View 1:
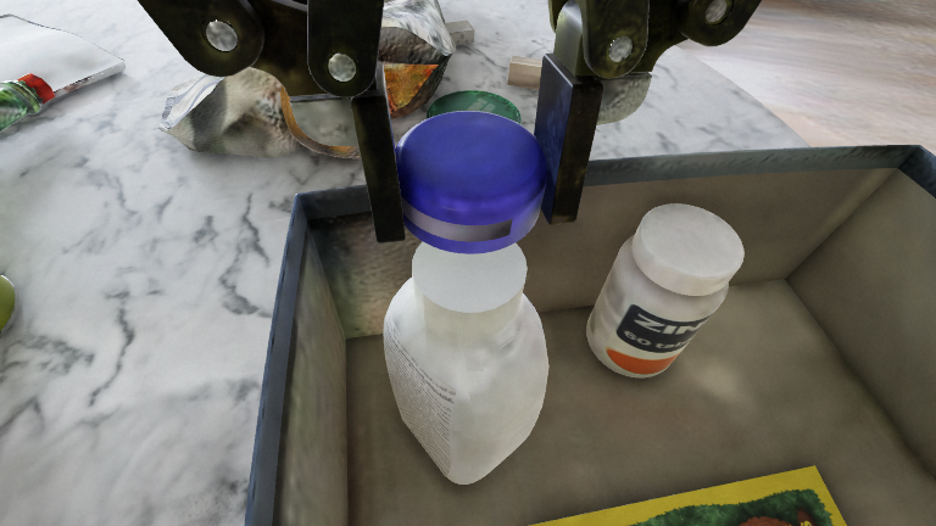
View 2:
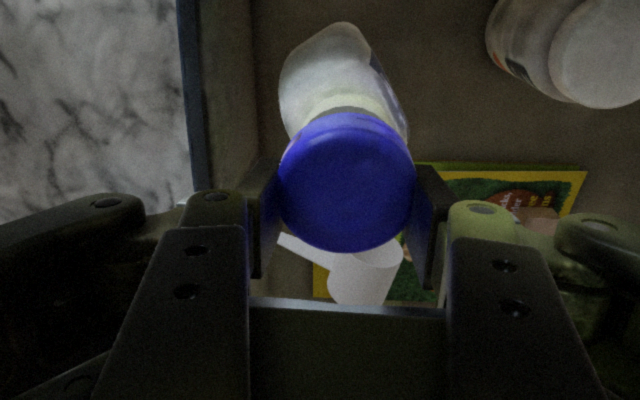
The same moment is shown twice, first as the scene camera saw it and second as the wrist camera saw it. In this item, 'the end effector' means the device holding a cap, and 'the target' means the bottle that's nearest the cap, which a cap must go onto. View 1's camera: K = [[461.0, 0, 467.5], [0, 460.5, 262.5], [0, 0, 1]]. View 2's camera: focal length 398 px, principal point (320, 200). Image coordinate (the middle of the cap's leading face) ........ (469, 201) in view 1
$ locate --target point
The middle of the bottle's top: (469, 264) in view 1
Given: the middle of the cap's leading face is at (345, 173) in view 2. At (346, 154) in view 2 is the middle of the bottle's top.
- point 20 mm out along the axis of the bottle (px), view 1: (472, 220)
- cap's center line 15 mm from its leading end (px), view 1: (471, 158)
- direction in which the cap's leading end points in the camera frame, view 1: [-0.04, 0.61, 0.79]
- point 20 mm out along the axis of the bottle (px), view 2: (346, 178)
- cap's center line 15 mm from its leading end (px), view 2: (346, 197)
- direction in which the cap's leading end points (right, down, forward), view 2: [0.05, -0.50, 0.87]
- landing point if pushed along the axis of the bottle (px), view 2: (345, 144)
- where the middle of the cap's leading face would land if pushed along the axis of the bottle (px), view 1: (466, 255)
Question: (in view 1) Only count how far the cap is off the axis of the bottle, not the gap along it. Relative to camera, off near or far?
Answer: Far
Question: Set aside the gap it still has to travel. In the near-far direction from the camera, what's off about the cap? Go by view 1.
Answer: It's too far from the camera.
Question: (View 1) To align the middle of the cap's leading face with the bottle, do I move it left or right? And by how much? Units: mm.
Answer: right, 1.1 mm
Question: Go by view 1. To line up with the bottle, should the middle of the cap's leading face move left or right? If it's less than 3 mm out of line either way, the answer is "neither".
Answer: neither
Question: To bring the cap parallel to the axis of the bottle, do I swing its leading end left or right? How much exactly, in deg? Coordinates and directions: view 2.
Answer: 0°
